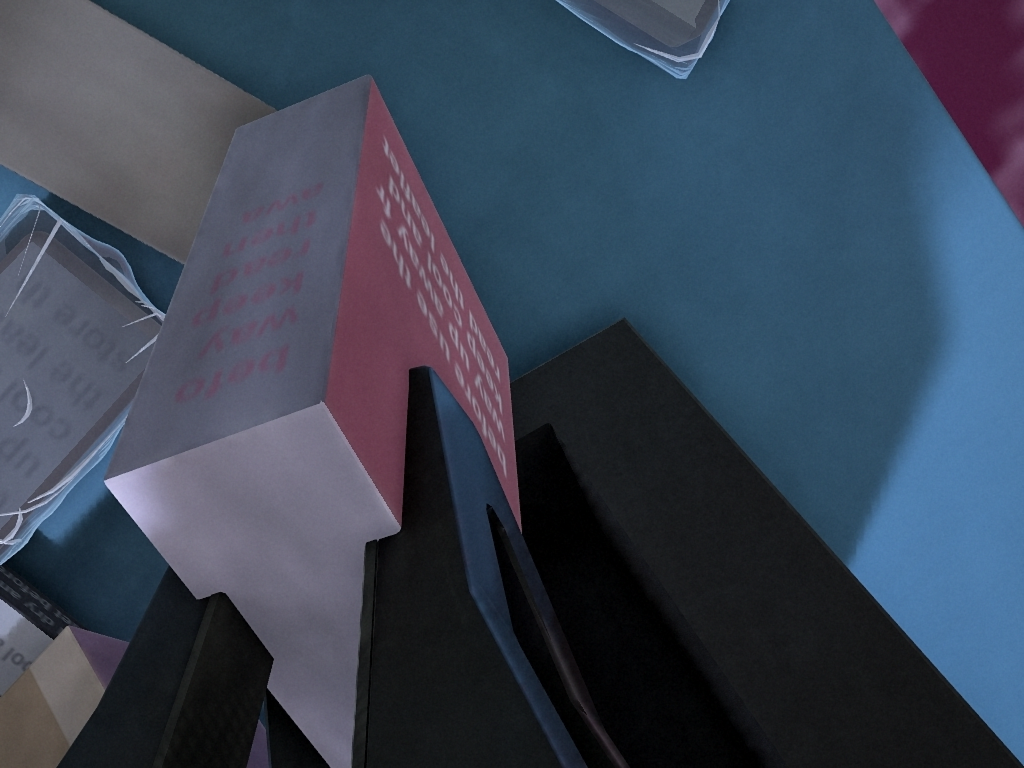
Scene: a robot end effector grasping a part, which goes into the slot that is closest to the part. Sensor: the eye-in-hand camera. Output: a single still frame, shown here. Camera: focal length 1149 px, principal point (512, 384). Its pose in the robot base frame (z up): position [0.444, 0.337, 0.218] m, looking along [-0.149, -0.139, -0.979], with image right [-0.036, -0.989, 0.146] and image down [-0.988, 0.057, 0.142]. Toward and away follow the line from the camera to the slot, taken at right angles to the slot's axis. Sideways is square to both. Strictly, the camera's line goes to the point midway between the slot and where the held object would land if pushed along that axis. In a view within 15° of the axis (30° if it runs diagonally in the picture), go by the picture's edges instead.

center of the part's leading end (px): (450, 542)
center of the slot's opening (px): (581, 615)
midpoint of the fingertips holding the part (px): (352, 428)
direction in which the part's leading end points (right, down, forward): [0.37, 0.75, 0.55]
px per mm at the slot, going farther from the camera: 5.8
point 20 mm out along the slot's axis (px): (535, 529)
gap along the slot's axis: 26.6 mm
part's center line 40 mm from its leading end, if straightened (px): (303, 308)
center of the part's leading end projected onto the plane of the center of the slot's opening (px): (520, 655)
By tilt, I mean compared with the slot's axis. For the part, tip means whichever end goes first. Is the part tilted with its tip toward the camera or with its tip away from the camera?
It's tilted 7° with its tip toward the camera.
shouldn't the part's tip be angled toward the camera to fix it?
no
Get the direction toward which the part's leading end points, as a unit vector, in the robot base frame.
[-0.84, -0.40, -0.38]
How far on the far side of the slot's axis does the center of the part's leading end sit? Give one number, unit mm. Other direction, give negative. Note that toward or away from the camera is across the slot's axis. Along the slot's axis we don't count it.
-0.5
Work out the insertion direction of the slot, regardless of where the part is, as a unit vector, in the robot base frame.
[-0.78, -0.38, -0.49]
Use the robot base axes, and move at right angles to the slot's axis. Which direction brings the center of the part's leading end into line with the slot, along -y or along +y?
-y
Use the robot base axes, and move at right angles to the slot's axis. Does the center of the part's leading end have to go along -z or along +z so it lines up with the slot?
-z
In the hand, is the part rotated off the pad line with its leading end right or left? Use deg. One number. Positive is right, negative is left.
0
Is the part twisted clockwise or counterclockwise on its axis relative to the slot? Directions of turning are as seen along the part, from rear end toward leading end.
clockwise
